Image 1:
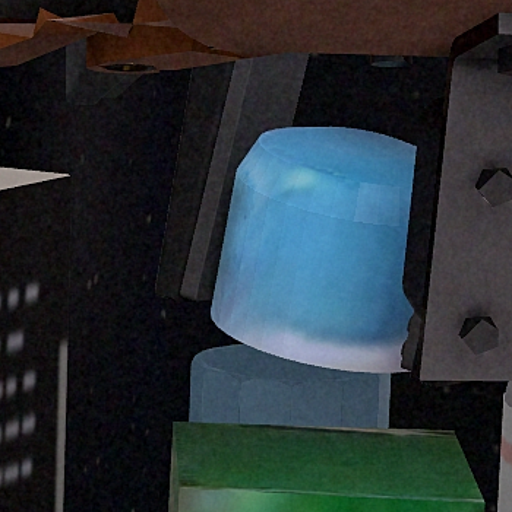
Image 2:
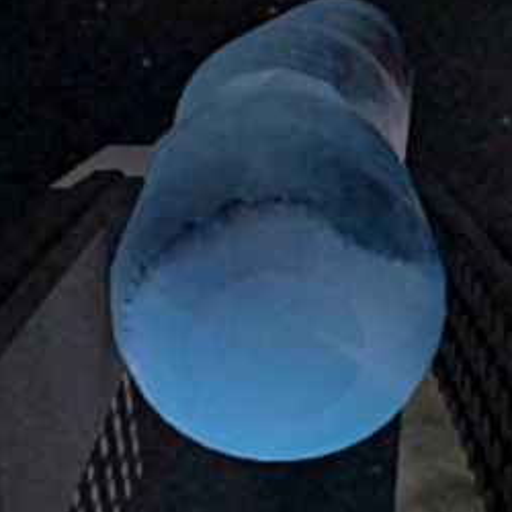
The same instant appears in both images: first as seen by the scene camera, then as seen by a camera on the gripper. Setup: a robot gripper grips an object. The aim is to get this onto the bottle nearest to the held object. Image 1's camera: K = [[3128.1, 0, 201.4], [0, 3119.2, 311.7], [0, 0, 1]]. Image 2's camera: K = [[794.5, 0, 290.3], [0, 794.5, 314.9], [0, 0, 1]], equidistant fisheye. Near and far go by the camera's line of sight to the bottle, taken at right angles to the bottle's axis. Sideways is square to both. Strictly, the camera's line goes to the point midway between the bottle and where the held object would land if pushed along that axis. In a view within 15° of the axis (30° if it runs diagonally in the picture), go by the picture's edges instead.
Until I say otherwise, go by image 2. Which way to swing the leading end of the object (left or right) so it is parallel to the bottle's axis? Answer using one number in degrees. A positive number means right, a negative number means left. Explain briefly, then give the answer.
Leading end at (279, 227)
30 mm back along its center line: (276, 339)
If it were straight, that would be at (228, 327)
The difference has a component of 48.2 px right
At about 9.47 px/mm, that's 48.2 / 9.47 = 5.1 mm
Its rear end leans asin(5.1 / 30) = 10° that way, so its leading end points left
So: 10
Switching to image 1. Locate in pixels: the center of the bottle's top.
(291, 361)
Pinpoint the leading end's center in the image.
(326, 331)
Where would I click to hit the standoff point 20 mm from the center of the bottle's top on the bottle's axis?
(296, 242)
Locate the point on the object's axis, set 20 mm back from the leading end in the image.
(348, 216)
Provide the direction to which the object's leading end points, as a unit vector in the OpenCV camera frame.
[-0.16, 0.94, 0.29]
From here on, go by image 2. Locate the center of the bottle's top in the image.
(243, 210)
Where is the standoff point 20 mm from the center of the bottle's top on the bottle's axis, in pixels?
(208, 263)
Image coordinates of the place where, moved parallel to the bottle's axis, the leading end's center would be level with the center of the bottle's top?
(286, 213)
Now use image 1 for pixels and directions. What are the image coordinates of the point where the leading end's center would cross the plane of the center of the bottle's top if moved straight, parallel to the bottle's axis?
(325, 366)
